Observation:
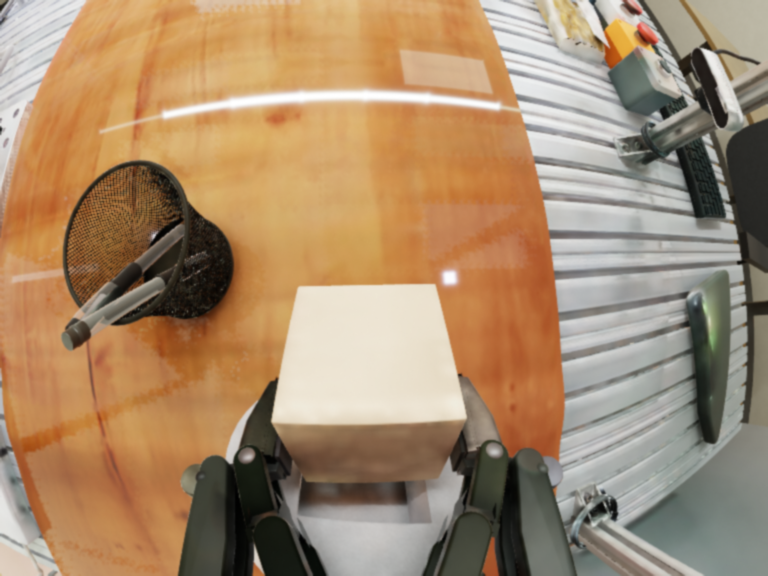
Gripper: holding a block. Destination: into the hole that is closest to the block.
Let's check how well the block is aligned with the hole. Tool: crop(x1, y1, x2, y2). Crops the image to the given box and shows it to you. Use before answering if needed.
crop(170, 266, 480, 576)
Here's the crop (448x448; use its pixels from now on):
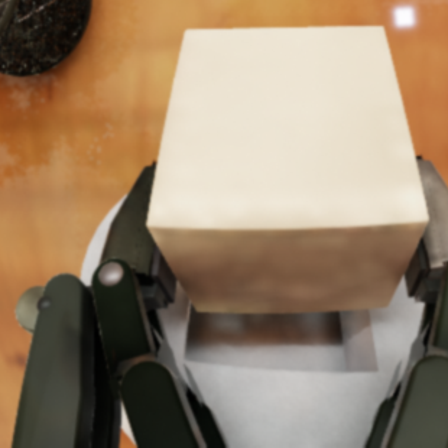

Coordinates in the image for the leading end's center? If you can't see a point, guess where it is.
(289, 224)

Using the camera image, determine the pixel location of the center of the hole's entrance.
(281, 285)

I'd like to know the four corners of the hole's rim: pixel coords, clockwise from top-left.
(202, 204), (354, 222), (378, 371), (182, 360)

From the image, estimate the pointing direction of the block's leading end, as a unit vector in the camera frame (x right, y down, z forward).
[-0.01, 0.77, 0.64]

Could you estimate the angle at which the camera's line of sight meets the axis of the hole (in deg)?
34°

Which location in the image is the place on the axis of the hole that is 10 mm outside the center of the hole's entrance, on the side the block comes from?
(286, 269)

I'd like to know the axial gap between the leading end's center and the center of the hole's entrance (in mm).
18.5 mm

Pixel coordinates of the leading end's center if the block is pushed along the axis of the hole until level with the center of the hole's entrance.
(279, 255)

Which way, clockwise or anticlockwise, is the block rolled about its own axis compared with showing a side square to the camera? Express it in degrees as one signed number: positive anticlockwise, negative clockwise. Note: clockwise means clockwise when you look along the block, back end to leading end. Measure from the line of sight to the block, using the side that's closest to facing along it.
-1

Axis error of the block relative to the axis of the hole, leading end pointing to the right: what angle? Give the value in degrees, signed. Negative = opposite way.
8

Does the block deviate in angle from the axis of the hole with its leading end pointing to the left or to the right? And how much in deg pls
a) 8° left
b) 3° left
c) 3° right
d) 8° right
d

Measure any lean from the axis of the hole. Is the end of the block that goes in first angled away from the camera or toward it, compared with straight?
away

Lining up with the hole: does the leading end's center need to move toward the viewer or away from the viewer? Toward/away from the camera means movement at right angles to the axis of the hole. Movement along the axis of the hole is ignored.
Toward
